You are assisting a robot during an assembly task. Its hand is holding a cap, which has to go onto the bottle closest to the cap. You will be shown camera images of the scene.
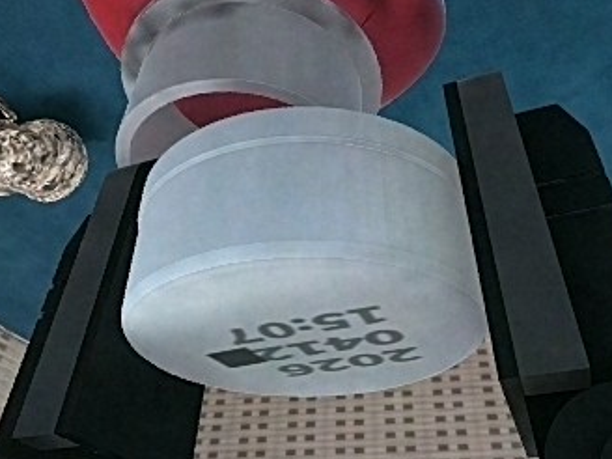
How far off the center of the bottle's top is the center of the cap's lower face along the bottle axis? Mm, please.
8 mm

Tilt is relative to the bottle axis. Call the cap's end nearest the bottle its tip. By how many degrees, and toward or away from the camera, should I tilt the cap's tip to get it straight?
3 degrees, away from the camera.

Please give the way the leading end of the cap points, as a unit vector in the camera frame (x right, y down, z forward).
[-0.02, -0.80, 0.60]

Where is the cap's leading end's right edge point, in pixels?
(462, 225)

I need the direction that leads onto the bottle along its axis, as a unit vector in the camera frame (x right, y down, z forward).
[0.01, -0.76, 0.65]

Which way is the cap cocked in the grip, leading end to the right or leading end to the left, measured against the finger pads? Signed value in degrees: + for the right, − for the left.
0

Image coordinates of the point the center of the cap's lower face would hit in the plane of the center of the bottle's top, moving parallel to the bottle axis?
(312, 166)

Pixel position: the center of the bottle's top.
(241, 175)

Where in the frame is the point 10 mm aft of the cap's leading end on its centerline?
(308, 288)

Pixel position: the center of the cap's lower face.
(309, 215)

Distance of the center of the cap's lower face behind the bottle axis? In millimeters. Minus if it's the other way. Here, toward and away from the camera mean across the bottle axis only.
-3

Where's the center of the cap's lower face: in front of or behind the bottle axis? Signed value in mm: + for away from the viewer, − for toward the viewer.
-3

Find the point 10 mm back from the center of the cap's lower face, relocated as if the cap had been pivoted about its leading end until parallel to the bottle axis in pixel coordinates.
(305, 285)

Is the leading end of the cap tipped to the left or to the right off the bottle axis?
left

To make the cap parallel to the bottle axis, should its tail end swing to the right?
no
